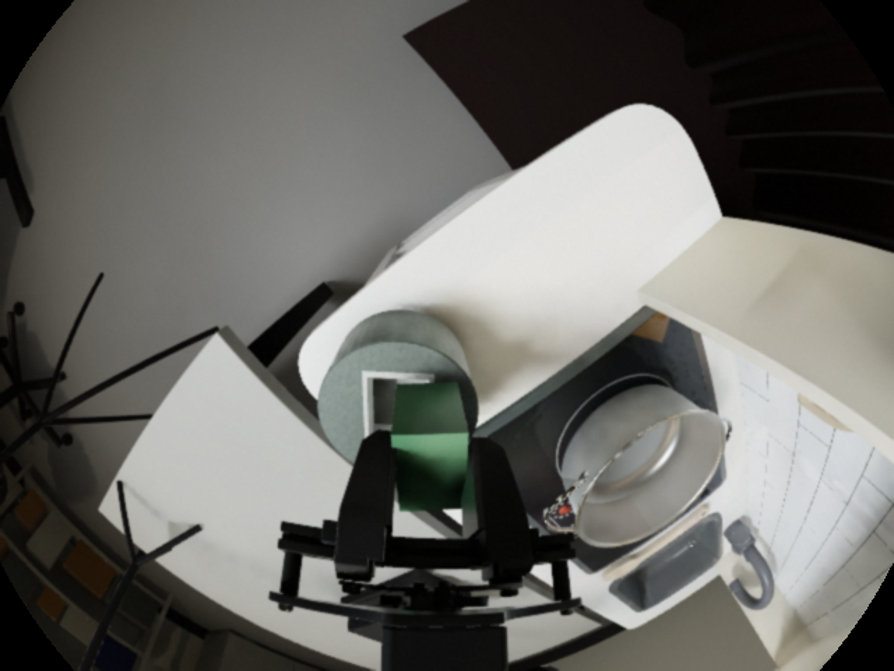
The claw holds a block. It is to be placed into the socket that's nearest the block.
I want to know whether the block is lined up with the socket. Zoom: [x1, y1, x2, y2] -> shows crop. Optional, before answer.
[320, 310, 520, 510]
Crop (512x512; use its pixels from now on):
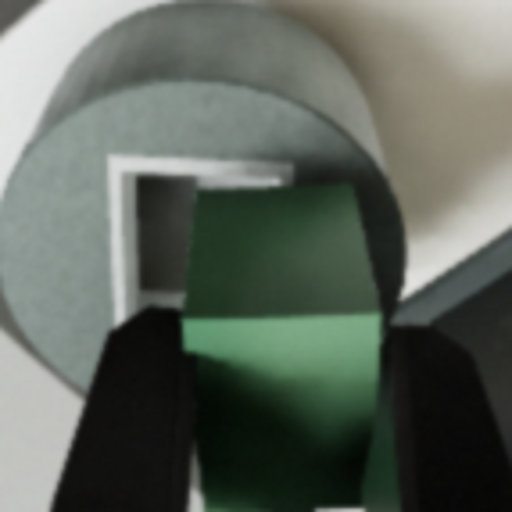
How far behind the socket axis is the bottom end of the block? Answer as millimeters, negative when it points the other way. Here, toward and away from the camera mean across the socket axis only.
-1.1
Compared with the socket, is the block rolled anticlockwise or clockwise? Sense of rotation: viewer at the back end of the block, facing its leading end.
anticlockwise
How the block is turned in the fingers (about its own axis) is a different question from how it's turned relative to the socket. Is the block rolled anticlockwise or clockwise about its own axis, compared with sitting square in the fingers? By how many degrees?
anticlockwise, 7°
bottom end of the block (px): (276, 282)
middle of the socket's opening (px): (198, 273)
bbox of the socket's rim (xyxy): [120, 171, 280, 361]
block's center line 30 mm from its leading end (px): (283, 396)
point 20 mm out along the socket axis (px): (193, 342)
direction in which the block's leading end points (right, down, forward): [-0.08, -0.34, 0.94]
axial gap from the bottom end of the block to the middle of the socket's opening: 4.3 mm
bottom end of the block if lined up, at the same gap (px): (197, 286)
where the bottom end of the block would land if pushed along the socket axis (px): (276, 269)
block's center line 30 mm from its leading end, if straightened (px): (284, 397)
